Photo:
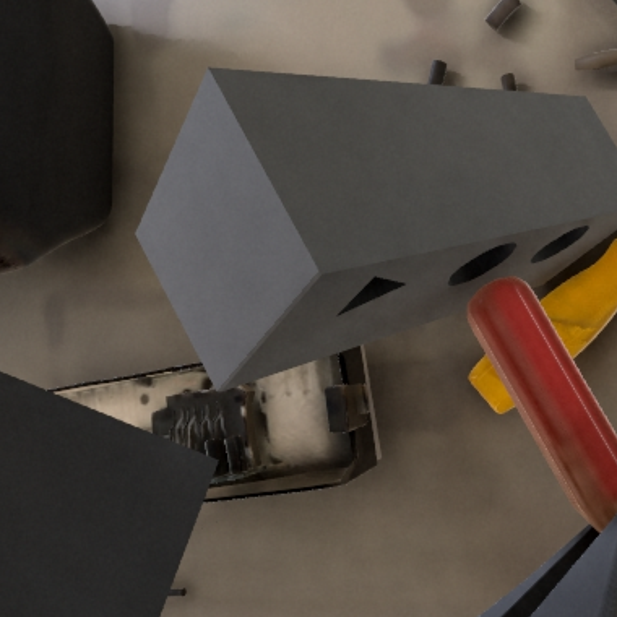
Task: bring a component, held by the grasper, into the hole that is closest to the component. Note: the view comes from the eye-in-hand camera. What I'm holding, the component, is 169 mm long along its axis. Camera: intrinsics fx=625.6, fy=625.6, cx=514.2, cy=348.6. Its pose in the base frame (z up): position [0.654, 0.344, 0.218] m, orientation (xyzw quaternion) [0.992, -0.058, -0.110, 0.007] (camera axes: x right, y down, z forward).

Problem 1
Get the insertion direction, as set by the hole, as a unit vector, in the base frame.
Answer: [-0.40, 0.92, 0.00]

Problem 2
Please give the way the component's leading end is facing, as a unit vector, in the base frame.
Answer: [-0.41, 0.91, -0.01]

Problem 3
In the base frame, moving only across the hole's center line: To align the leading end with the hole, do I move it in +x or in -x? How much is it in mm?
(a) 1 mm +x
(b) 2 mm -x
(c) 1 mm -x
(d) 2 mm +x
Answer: d

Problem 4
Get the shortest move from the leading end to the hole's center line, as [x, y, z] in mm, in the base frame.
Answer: [2.2, 0.9, 5.9]

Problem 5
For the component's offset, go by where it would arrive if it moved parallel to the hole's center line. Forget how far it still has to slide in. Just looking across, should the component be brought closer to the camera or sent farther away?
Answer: closer

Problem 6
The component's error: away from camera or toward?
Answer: Away from the camera.

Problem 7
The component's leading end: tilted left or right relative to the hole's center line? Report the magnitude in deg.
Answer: left, 0.4°

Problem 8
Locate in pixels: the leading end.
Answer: (488, 284)

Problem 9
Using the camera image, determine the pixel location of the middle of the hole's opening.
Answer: (482, 264)

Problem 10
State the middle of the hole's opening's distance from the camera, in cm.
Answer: 15.2 cm

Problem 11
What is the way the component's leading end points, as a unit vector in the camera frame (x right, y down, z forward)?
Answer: [-0.50, -0.86, 0.10]

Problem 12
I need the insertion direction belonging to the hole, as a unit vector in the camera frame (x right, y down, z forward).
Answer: [-0.49, -0.87, 0.09]

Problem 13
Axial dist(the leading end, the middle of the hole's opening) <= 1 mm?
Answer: no

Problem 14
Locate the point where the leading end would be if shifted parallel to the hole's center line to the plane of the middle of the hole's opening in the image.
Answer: (480, 272)
